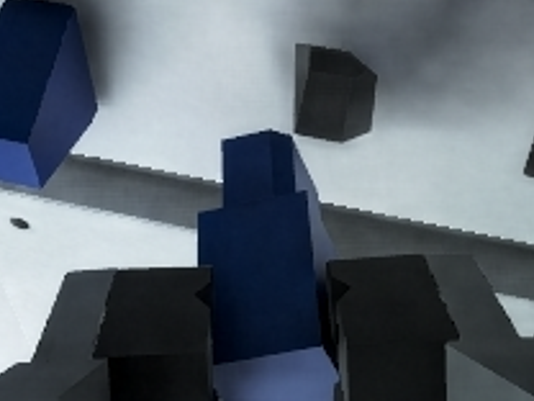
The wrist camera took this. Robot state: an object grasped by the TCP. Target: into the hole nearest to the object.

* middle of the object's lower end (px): [273, 171]
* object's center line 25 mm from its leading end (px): [288, 388]

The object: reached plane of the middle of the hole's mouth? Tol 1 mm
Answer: no
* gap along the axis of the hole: 9.1 mm
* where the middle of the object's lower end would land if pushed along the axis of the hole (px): [288, 111]
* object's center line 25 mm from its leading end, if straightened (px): [222, 384]

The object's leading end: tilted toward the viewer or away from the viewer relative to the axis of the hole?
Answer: away

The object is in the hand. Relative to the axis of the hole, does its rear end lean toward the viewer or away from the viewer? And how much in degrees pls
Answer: toward, 3 degrees

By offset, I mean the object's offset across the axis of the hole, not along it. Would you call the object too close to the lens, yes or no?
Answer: No

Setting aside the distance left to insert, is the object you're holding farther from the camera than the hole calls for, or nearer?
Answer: Farther

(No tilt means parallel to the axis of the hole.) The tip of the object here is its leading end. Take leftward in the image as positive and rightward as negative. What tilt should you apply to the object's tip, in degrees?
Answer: -15°
